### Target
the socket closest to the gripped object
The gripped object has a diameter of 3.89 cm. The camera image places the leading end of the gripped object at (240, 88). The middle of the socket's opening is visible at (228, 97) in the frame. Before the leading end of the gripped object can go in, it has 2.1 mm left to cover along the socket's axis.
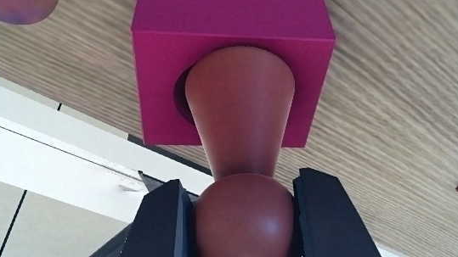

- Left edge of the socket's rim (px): (173, 99)
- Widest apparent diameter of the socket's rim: 110 px
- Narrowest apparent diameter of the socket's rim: 78 px
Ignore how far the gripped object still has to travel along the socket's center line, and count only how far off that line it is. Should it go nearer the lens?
No
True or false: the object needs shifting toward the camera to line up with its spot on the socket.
False
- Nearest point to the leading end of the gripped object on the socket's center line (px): (228, 101)
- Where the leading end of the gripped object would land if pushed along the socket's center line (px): (239, 84)
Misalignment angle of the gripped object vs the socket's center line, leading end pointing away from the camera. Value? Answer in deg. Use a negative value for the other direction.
1
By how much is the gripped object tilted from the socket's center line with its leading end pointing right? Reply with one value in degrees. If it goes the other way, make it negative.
0
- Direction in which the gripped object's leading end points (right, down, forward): [-0.05, -0.71, 0.71]
